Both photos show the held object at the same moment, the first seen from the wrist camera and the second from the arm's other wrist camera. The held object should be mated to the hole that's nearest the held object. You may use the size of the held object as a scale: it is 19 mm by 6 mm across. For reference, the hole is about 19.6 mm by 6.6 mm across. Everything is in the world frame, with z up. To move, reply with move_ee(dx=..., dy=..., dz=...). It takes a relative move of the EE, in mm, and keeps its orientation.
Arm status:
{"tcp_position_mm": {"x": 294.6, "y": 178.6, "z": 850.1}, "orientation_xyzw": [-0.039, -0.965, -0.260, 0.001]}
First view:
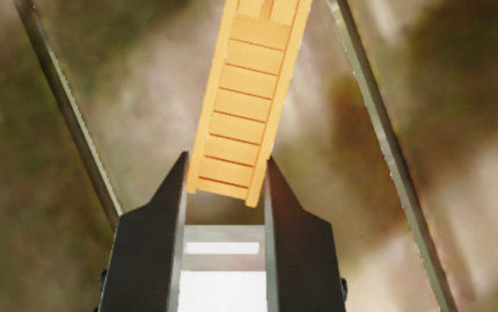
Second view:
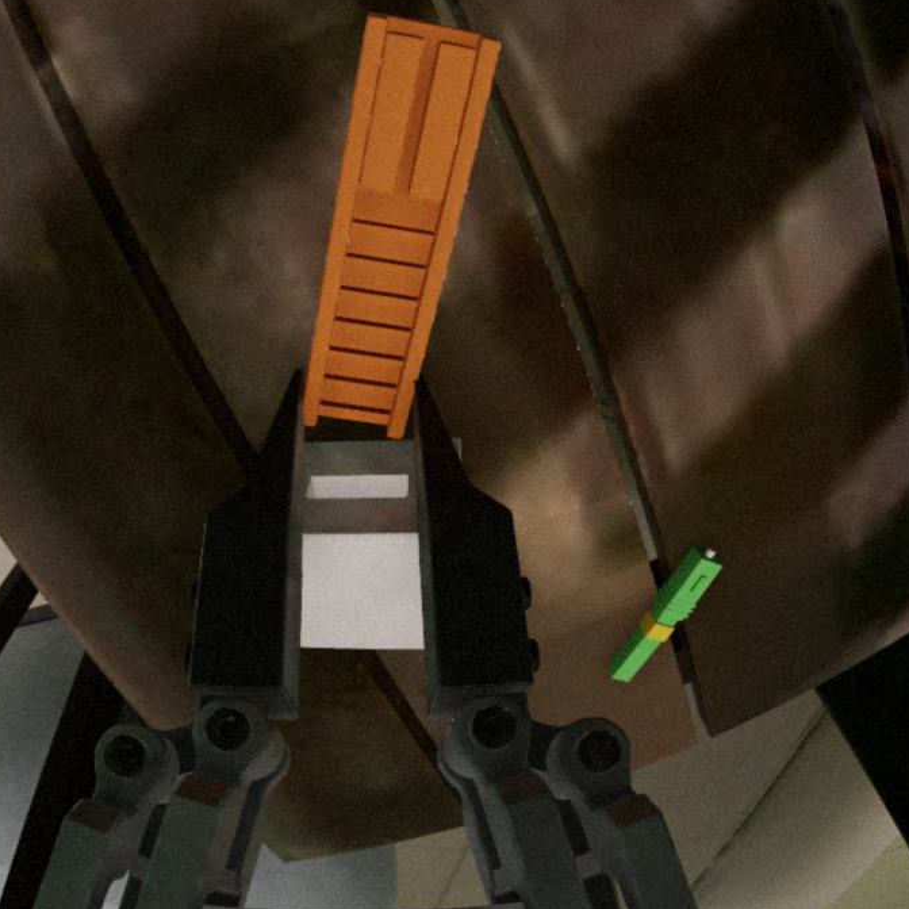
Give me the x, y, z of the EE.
{"x": 294.6, "y": 178.6, "z": 850.1}
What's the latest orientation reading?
[-0.039, -0.965, -0.260, 0.001]
